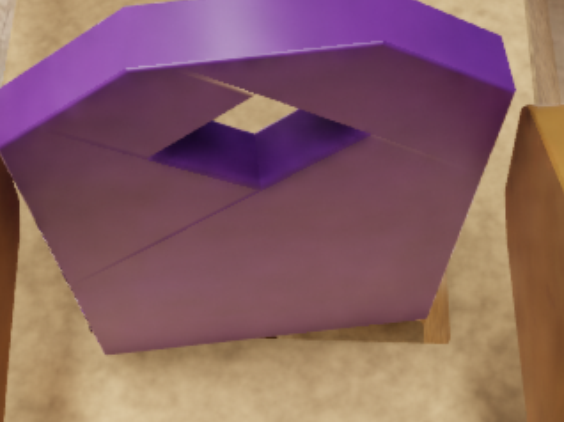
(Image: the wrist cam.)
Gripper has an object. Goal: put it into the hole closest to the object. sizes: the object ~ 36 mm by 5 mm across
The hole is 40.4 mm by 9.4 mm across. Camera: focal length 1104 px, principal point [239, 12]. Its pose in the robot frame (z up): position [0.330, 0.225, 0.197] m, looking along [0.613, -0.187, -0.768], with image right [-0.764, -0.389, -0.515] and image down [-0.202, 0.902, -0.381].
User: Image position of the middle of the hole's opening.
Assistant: [268, 296]

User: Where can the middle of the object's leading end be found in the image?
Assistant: [264, 315]

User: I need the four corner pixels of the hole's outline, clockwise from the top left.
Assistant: [97, 251], [446, 260], [450, 344], [88, 332]

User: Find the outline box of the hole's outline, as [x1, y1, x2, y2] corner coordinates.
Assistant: [88, 251, 450, 344]

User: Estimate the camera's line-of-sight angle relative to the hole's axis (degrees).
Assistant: 16°

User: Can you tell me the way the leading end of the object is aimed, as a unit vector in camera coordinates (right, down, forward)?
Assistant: [0.03, 0.52, 0.85]

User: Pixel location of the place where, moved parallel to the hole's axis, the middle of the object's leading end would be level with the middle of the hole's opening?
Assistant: [264, 318]

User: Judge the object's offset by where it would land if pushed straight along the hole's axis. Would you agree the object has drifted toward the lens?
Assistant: Yes

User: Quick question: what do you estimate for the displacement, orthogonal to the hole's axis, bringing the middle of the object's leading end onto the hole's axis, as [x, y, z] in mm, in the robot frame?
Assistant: [0.8, -2.4, -0.4]

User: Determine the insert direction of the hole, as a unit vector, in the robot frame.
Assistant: [0.39, 0.28, -0.88]

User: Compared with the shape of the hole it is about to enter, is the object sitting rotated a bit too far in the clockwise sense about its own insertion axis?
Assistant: No

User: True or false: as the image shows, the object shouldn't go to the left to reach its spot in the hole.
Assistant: True

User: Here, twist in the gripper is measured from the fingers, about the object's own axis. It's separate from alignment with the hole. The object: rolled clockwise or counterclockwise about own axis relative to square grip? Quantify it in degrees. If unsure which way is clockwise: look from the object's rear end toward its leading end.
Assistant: counterclockwise, 7°

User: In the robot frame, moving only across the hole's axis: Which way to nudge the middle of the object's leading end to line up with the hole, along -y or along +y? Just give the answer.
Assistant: -y

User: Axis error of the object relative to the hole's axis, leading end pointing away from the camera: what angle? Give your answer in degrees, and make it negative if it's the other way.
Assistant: -1
